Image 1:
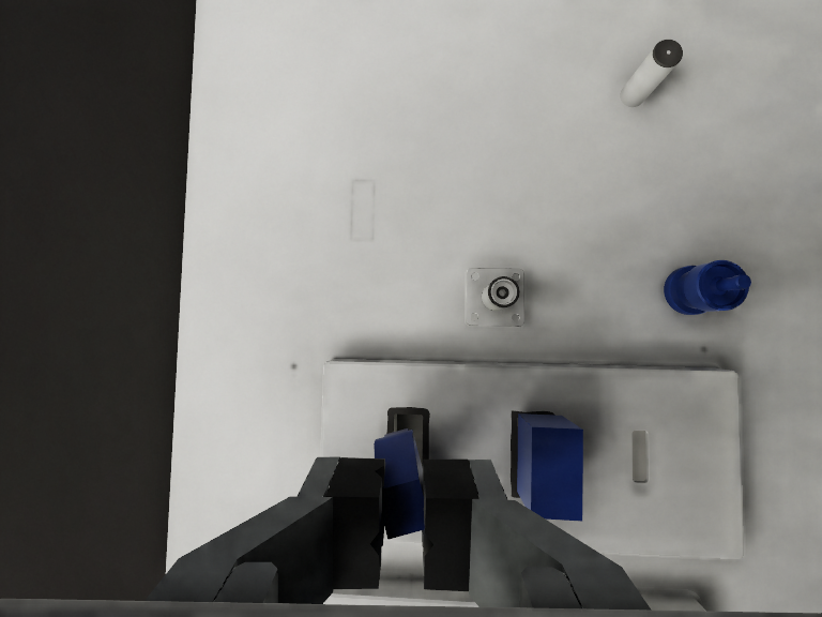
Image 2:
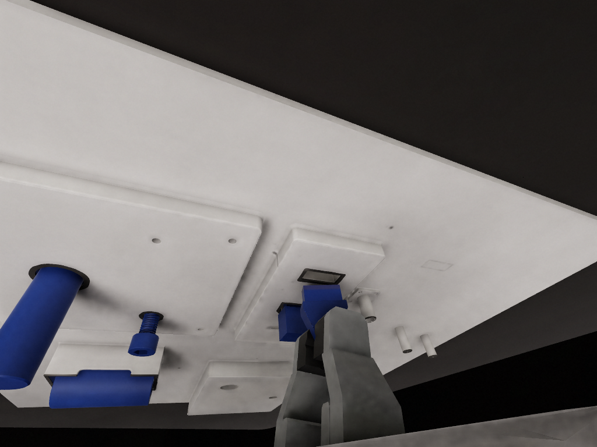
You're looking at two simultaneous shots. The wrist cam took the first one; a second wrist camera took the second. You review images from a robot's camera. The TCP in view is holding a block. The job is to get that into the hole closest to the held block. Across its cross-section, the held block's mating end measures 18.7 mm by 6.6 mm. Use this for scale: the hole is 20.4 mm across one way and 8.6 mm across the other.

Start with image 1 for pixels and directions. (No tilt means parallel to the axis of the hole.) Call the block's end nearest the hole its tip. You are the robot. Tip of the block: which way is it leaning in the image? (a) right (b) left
b
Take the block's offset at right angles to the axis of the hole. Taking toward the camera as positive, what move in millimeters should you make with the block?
2.1 mm
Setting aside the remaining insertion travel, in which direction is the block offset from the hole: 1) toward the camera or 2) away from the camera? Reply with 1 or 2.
2
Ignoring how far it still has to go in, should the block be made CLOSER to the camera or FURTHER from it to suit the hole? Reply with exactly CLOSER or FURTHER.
CLOSER
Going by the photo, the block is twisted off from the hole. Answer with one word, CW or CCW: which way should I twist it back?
CW
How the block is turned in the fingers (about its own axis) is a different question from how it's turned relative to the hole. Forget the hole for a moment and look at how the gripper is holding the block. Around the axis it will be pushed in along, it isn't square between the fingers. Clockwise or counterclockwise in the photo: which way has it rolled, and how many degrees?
counterclockwise, 16 degrees
